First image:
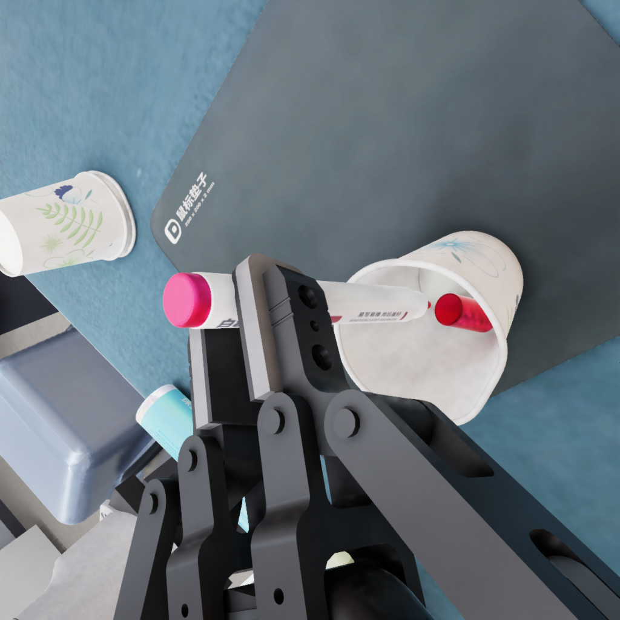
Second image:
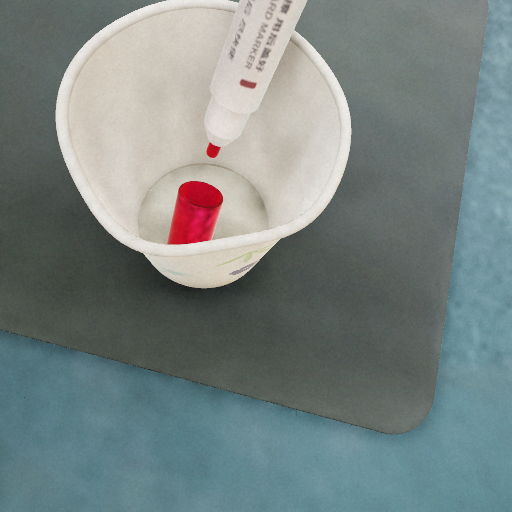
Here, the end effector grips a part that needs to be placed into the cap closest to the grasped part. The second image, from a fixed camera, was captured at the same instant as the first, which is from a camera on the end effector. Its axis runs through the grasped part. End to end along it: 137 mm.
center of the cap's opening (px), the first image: (448, 309)
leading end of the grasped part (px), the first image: (428, 304)
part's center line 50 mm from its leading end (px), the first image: (370, 303)
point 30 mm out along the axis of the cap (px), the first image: (407, 300)
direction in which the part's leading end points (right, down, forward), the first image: [0.62, 0.00, 0.78]
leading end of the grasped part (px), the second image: (210, 155)
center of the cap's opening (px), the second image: (201, 193)
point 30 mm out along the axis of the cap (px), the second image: (222, 112)
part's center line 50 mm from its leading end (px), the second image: (270, 7)
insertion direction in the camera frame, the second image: [-0.28, 0.72, 0.63]
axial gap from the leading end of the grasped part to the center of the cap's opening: 15 mm
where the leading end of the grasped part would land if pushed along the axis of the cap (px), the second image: (201, 193)
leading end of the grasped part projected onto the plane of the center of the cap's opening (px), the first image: (447, 309)
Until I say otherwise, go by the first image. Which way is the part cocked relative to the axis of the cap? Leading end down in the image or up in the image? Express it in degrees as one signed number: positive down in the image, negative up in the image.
-4.9
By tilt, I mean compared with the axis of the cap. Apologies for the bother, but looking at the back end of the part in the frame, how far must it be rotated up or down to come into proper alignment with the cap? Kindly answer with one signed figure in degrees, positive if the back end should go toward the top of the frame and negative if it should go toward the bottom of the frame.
+4.9°
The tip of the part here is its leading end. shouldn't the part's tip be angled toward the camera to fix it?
yes
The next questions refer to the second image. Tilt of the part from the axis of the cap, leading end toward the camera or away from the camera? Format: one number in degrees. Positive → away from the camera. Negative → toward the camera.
13.4
